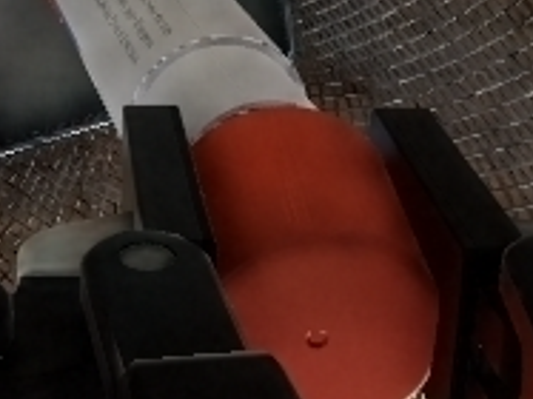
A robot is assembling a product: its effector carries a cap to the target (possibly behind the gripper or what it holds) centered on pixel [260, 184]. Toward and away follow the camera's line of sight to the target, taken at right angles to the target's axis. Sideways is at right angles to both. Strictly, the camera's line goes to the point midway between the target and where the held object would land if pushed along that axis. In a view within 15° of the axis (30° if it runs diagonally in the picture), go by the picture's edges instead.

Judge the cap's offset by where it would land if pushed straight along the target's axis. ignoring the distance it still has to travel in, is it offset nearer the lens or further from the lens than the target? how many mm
nearer the lens, 1.5 mm
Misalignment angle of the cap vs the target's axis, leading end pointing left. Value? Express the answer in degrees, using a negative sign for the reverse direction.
-11
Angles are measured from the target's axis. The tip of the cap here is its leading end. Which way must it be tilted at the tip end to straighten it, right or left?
left
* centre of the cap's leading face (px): [278, 202]
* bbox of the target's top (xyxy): [172, 100, 349, 264]
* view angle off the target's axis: 32 degrees
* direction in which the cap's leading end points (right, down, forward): [0.02, -0.39, 0.92]
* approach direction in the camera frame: [-0.14, -0.31, 0.94]
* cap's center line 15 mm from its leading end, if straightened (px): [322, 266]
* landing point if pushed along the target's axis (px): [257, 174]
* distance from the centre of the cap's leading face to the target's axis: 1.6 mm
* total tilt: 11 degrees
